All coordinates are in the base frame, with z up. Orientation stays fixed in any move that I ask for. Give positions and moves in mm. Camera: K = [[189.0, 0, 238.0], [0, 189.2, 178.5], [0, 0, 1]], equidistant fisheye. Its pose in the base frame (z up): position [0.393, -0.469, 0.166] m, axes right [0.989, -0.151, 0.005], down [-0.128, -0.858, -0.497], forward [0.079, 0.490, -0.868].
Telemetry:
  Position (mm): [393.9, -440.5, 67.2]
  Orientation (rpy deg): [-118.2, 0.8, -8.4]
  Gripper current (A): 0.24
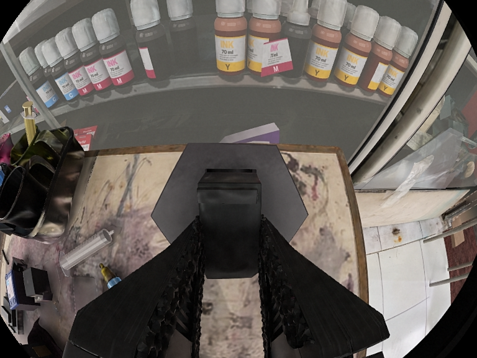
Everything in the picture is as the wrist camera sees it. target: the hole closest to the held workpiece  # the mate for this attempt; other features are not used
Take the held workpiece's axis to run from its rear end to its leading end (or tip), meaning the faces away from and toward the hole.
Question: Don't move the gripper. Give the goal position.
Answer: [393.9, -440.5, 67.2]

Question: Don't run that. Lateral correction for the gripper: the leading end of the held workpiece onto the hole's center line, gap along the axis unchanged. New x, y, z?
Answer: [393.9, -440.5, 67.2]
